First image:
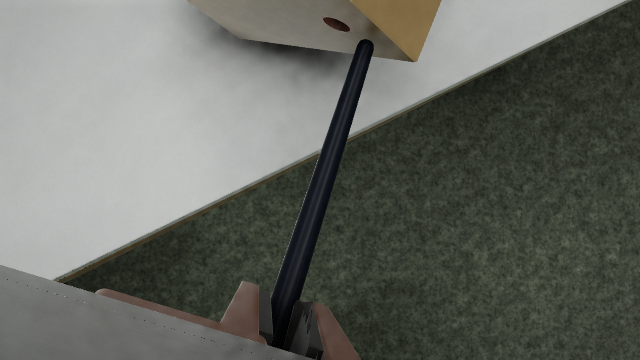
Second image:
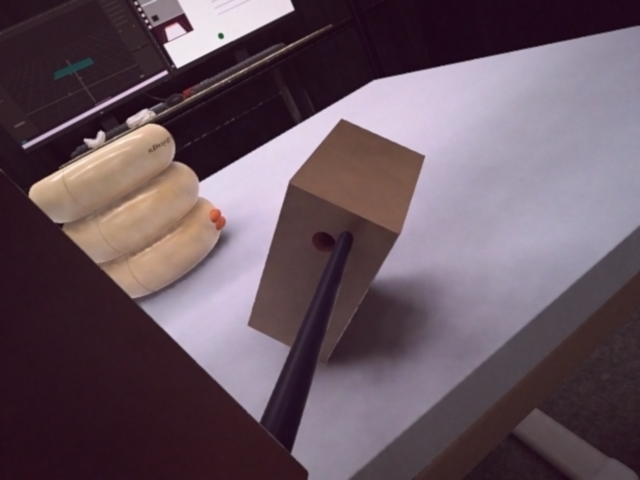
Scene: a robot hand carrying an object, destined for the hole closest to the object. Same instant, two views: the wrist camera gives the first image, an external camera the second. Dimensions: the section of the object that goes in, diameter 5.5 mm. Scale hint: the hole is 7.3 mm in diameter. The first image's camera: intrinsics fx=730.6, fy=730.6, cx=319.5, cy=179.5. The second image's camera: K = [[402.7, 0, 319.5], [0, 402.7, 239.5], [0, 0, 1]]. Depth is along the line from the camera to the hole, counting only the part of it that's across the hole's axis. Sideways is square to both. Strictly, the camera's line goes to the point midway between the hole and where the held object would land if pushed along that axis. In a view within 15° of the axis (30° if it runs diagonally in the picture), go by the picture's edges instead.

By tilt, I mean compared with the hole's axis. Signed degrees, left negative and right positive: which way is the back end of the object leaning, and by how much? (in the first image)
+5°
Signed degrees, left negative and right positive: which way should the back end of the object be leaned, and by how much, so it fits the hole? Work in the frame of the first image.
-5°
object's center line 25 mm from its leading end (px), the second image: (325, 295)
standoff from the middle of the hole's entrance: 0.8 mm
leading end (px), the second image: (347, 234)
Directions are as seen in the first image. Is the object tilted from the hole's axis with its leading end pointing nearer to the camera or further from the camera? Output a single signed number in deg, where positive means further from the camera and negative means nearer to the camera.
-1
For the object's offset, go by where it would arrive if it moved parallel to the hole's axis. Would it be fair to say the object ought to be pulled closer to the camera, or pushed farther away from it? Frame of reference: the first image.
pushed
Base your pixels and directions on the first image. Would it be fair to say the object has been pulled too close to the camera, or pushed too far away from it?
pulled
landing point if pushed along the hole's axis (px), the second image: (348, 232)
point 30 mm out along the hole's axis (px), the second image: (282, 315)
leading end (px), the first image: (367, 40)
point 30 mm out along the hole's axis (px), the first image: (291, 133)
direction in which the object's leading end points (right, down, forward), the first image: [0.30, -0.95, 0.09]
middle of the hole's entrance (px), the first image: (336, 24)
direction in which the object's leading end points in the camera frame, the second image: [0.25, -0.57, 0.78]
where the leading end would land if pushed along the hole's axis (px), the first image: (369, 37)
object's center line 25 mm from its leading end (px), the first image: (337, 134)
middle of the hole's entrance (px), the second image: (323, 242)
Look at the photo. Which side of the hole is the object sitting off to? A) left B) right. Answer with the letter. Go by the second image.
B
